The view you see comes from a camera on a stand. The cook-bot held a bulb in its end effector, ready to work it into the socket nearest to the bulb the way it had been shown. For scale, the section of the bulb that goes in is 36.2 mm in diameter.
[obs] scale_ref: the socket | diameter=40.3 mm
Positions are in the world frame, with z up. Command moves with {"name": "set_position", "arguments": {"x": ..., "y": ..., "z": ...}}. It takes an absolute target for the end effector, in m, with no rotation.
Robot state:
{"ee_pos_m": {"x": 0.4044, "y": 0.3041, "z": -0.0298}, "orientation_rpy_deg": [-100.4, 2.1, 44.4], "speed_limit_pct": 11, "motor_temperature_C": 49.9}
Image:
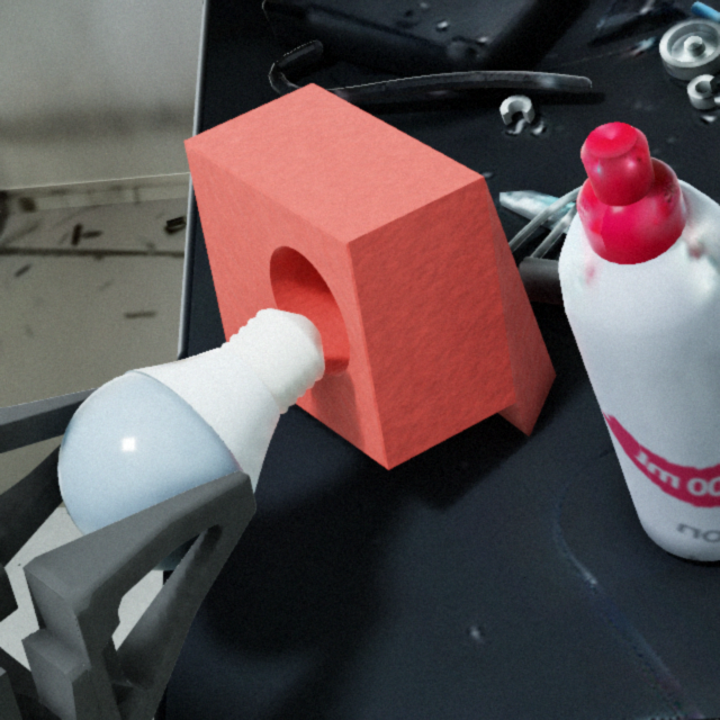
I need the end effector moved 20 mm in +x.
{"name": "set_position", "arguments": {"x": 0.4244, "y": 0.3041, "z": -0.0298}}
